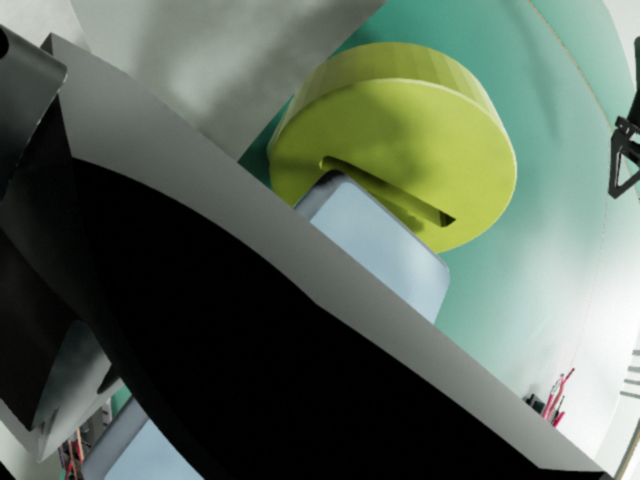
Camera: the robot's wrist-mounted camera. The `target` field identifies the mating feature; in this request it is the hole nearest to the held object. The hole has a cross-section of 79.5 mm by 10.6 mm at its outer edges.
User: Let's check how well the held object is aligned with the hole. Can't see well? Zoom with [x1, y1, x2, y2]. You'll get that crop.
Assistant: [270, 80, 530, 340]
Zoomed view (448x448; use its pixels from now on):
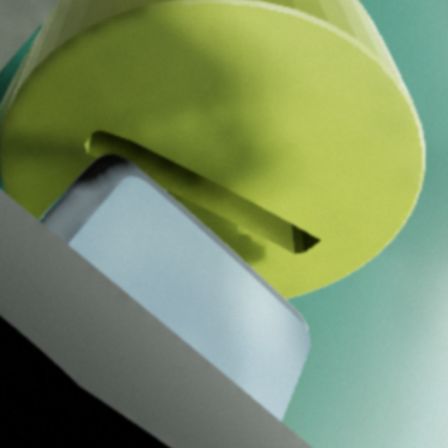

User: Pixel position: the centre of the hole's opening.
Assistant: (213, 197)

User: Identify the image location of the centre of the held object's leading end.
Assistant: (214, 241)

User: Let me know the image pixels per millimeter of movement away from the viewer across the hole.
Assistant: 2.4

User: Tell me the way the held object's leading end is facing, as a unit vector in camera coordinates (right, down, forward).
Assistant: [0.52, -0.67, 0.53]

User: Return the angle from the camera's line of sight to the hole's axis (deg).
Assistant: 48

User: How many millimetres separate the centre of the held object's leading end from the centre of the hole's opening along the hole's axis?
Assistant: 14.8 mm

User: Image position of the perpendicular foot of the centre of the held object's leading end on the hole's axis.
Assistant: (213, 237)

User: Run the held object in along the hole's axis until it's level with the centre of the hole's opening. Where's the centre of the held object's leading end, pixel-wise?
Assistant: (214, 201)

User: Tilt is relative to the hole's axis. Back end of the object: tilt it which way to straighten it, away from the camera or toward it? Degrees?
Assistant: Away from the camera, 9°

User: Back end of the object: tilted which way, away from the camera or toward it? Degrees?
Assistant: Toward the camera, 9°

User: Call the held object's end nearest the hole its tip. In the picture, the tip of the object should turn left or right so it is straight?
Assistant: left

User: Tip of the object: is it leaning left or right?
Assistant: Right.

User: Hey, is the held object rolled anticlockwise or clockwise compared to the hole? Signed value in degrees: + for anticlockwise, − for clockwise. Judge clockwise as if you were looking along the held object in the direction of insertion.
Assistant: 1

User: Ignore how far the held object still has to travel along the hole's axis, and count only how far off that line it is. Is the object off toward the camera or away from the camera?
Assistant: away from the camera

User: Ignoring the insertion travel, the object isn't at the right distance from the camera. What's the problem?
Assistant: It's too far from the camera.
